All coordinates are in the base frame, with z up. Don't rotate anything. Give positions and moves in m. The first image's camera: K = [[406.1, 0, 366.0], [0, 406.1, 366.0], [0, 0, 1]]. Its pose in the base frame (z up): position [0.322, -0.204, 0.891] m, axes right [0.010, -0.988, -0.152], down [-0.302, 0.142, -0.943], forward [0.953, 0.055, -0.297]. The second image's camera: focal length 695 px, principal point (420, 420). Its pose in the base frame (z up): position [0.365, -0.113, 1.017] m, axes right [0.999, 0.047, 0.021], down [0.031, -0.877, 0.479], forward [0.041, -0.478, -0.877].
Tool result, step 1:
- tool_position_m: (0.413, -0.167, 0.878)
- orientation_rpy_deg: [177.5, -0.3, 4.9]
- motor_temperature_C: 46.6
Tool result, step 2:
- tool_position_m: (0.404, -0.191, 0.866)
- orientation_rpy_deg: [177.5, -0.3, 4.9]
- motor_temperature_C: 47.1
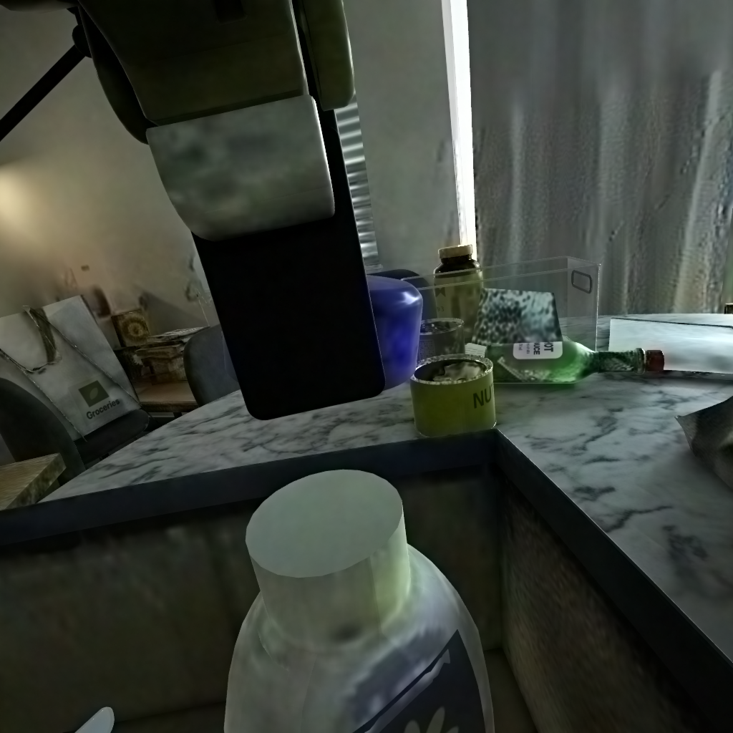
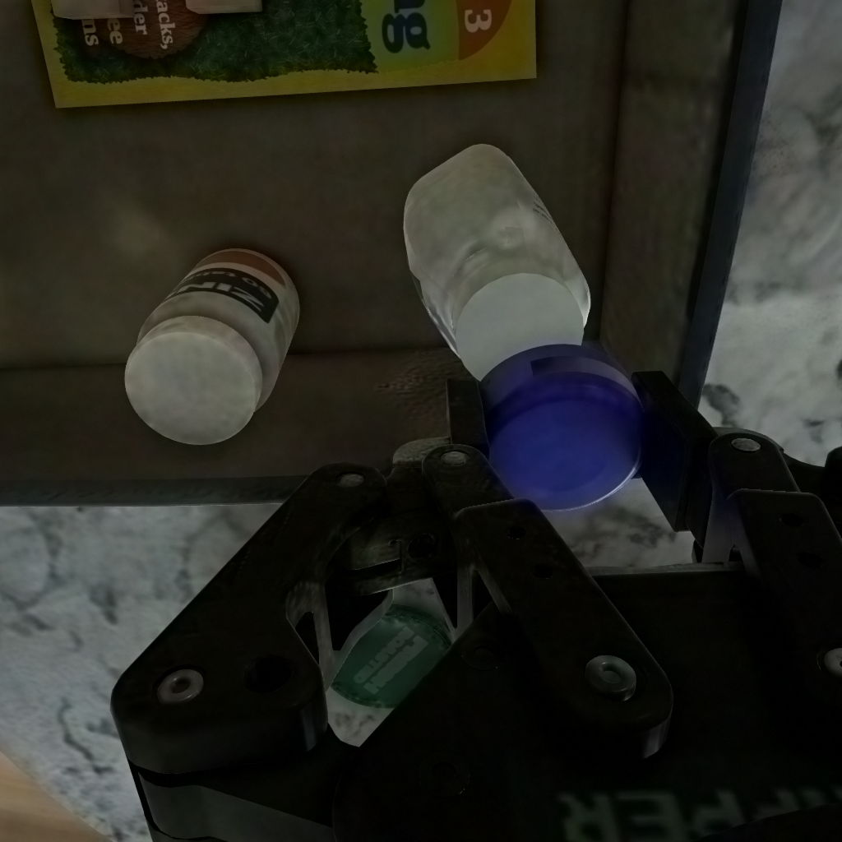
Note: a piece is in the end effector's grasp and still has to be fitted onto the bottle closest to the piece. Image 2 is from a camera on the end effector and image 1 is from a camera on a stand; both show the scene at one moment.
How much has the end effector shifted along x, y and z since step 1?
(-0.009, -0.024, -0.012)
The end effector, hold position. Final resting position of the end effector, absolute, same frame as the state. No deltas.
(0.404, -0.191, 0.866)
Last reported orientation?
[177.5, -0.3, 4.9]
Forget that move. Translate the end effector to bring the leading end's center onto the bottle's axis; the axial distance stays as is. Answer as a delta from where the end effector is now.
(-0.003, 0.006, 0.000)
